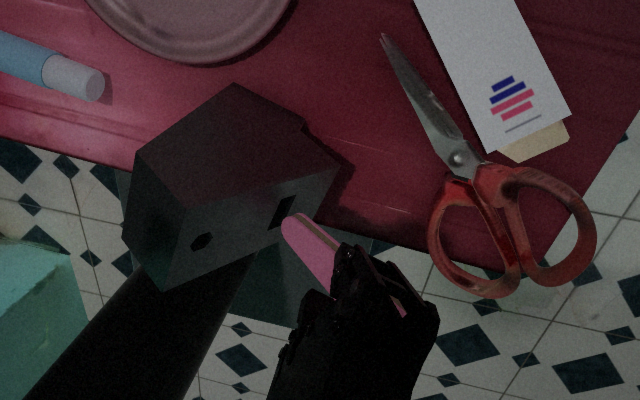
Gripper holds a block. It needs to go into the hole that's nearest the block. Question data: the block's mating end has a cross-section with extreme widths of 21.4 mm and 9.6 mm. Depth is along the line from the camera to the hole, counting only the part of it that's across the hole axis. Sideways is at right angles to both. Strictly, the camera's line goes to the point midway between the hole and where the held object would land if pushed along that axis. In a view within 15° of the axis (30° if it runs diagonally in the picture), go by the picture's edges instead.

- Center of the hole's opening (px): (281, 212)
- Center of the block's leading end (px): (287, 219)
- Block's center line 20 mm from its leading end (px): (311, 243)
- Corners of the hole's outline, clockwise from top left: (281, 199), (296, 194), (282, 225), (266, 231)
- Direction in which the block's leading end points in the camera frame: [-0.65, -0.62, 0.43]
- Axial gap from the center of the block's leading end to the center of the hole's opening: 6 mm
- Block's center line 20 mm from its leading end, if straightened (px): (312, 243)
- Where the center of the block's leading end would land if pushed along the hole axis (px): (280, 212)
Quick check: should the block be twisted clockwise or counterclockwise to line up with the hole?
clockwise
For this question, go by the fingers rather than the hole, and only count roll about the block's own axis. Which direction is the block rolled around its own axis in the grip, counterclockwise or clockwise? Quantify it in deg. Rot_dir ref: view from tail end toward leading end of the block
17 deg counterclockwise
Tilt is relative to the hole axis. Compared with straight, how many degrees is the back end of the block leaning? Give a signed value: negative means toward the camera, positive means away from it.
-4°
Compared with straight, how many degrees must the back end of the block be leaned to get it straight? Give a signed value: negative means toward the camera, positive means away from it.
+4°
